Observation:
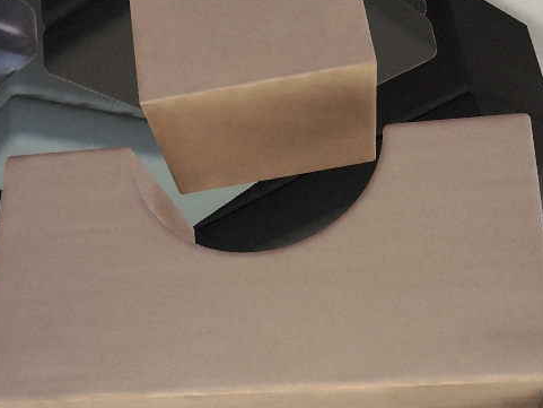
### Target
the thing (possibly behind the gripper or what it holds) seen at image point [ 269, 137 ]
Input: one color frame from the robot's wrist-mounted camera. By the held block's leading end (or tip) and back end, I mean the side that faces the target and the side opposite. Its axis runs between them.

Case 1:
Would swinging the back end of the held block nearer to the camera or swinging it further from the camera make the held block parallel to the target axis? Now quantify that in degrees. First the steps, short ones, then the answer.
If it were straight, the held block would be seen about 67° from end-on
It's seen about 68° from end-on
Its back end leans 68 - 67 = 1° further from the camera, so its leading end points nearer to the camera
Answer: nearer, 1 degree

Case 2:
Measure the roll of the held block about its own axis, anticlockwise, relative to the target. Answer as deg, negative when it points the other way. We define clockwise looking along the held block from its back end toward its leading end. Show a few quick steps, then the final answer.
Across its leading end, its midline runs from (51, 198) to (528, 161)
Matched to the target, that would run from (41, 188) to (526, 172)
So it's rolled about 7° anticlockwise
Answer: 7

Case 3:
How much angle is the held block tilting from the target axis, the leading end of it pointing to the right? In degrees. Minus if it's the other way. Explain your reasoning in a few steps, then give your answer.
Leading end at (280, 180)
20 mm back along its center line: (280, 340)
If it were straight, that would be at (306, 337)
The difference has a component of 25.7 px to the left
At about 8.59 px/mm, that's 25.7 / 8.59 = 3.0 mm
Its back end leans asin(3.0 / 20) = 9° that way, so its leading end points to the right
Answer: 9

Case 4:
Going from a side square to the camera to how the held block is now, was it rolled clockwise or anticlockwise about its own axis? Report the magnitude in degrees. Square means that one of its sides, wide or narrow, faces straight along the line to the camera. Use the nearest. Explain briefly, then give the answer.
Across its leading end, its midline runs from (51, 198) to (528, 161)
Square to the camera, that would run from (37, 181) to (522, 180)
So it's rolled about 11° anticlockwise
Answer: anticlockwise, 11 degrees

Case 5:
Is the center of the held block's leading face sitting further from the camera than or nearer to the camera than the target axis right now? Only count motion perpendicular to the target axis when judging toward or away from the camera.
nearer

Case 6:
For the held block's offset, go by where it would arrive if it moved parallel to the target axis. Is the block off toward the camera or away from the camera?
toward the camera

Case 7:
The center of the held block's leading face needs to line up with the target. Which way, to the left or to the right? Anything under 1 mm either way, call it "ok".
ok

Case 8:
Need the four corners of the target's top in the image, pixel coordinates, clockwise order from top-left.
(136, 104), (379, 62), (378, 163), (178, 198)

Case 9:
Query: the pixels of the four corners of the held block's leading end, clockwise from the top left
(3, 154), (530, 109), (526, 204), (90, 235)

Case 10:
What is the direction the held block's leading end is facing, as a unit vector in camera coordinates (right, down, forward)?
[-0.01, -0.89, 0.46]

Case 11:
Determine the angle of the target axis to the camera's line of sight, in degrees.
64 degrees

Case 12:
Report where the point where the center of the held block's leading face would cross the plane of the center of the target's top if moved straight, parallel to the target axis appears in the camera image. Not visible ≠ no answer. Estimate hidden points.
(271, 125)

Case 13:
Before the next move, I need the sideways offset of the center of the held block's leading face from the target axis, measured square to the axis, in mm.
3.4 mm
